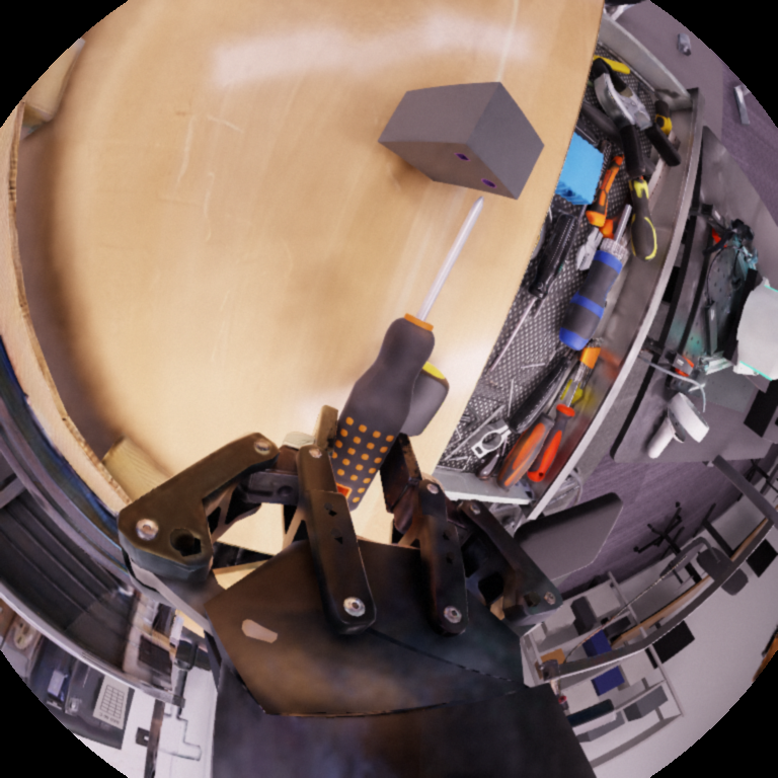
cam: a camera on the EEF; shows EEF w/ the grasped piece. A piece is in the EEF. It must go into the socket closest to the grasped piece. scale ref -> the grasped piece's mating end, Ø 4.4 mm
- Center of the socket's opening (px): (488, 183)
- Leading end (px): (482, 196)
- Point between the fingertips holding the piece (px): (358, 436)
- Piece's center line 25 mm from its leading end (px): (458, 244)
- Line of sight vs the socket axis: 71°
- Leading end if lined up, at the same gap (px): (482, 195)
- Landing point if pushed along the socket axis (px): (488, 184)
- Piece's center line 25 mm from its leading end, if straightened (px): (457, 245)
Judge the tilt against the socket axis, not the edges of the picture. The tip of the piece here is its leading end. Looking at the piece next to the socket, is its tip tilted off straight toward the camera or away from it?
Its tip is tilted off away from the camera.
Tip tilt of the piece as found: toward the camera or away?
As found, the tip is tilted 5° away from the camera.
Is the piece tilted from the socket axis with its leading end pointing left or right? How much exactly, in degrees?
0°
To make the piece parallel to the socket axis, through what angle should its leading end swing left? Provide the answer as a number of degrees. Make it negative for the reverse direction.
0
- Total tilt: 5°
